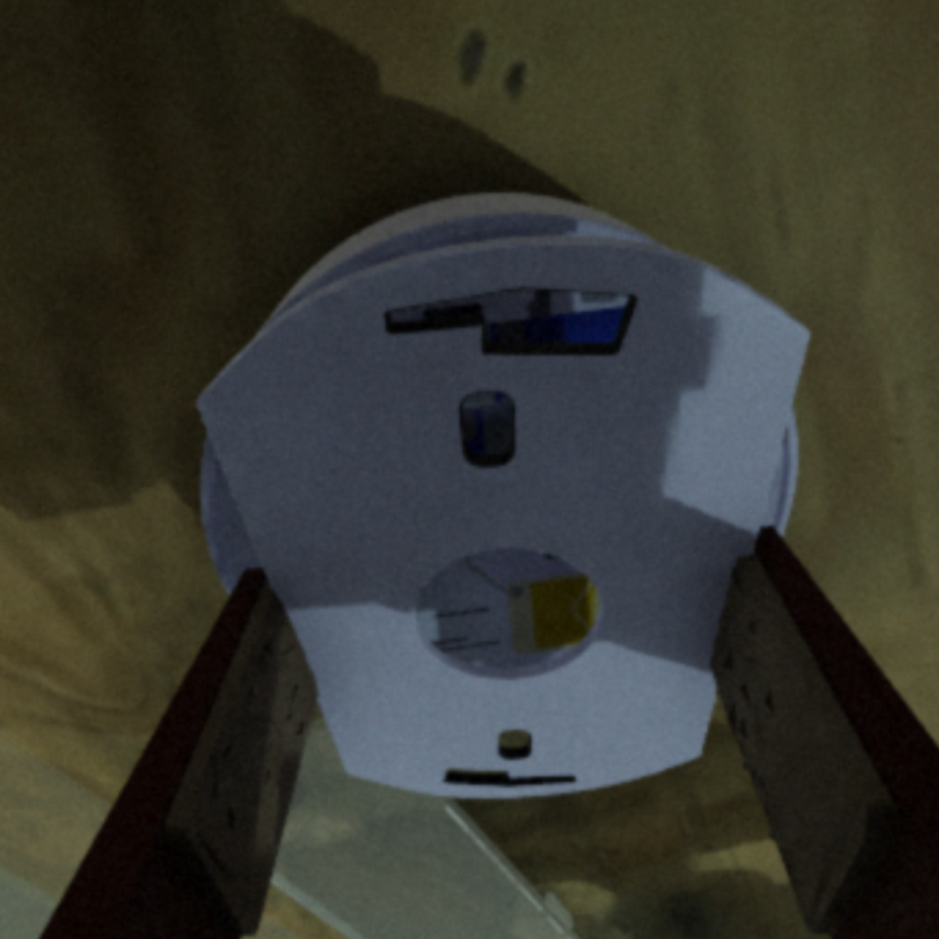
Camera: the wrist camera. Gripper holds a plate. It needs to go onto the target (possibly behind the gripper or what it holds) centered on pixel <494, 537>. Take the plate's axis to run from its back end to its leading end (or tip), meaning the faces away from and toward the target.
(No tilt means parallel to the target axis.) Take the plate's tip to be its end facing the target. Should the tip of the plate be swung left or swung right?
It should be swung left.

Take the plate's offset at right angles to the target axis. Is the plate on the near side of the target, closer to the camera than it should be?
Yes

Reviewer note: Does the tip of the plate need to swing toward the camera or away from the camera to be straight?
The tip needs to swing 5° away from the camera.
